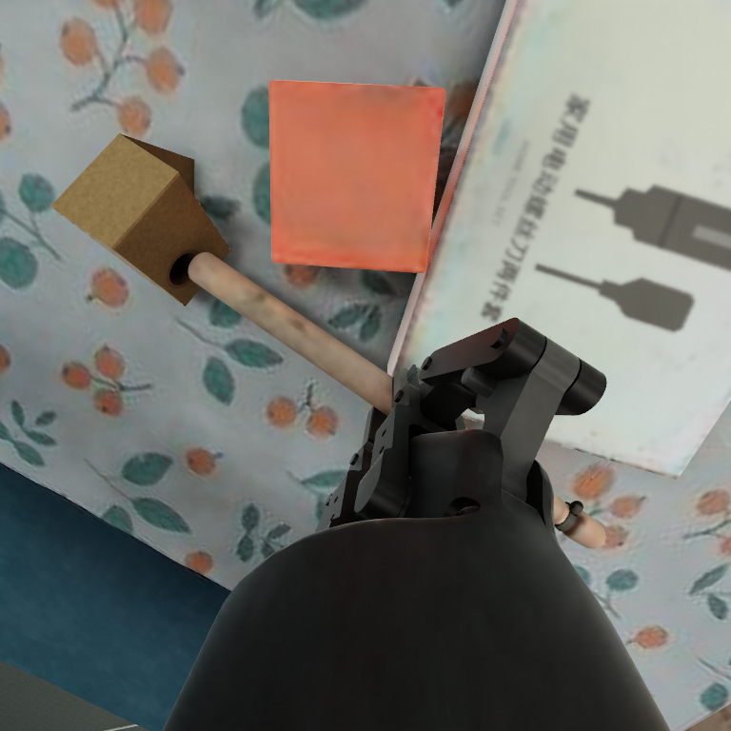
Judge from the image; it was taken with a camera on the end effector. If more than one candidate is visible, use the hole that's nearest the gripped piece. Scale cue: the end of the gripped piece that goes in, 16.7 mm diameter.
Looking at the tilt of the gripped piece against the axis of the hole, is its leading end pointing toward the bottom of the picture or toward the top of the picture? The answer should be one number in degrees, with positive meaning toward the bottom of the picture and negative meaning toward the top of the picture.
0

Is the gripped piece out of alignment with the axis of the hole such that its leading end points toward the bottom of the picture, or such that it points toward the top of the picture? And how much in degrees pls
0 degrees

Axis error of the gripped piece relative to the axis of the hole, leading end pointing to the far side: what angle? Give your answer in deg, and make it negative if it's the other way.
-1
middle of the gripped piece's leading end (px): [195, 262]
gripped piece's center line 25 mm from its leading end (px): [235, 290]
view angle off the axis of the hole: 57 degrees
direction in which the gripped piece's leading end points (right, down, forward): [-0.82, -0.56, 0.07]
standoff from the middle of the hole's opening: 3.4 mm
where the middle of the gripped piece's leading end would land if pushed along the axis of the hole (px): [190, 259]
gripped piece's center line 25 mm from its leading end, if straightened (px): [234, 289]
